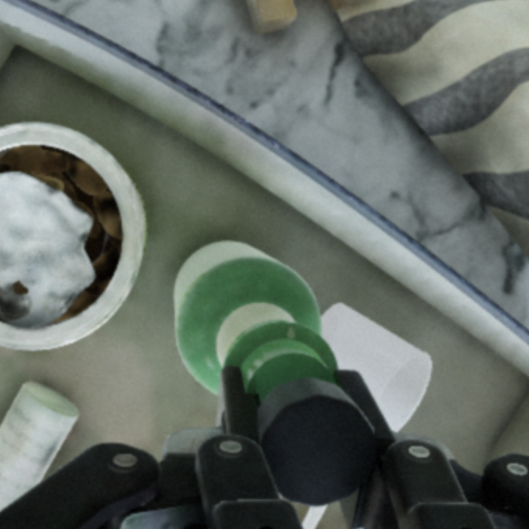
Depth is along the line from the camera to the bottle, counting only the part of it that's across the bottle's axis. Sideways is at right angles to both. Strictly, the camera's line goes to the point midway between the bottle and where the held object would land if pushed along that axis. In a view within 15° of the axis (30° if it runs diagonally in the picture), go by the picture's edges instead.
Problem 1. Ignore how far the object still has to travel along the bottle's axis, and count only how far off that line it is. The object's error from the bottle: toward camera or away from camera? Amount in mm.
Away from camera, 5.1 mm.
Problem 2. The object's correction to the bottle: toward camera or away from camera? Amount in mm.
Toward camera, 5.1 mm.
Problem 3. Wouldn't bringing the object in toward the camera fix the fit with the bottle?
Yes
